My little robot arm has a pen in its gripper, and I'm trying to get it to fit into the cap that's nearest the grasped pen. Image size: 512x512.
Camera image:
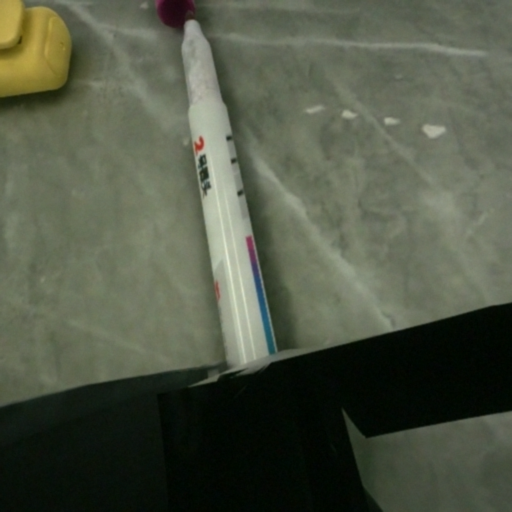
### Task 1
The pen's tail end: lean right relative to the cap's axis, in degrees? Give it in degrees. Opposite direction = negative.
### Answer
-0.9
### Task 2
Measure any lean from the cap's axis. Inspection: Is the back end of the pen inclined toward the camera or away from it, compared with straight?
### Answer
The back end is inclined 1.9° toward the camera.
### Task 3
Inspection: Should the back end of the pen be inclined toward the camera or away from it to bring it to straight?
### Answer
The back end should be inclined 1.9° away from the camera.
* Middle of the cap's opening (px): x=176, y=12
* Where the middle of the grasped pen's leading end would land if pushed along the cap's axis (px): x=188, y=9
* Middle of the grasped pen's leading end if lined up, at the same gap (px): x=177, y=14
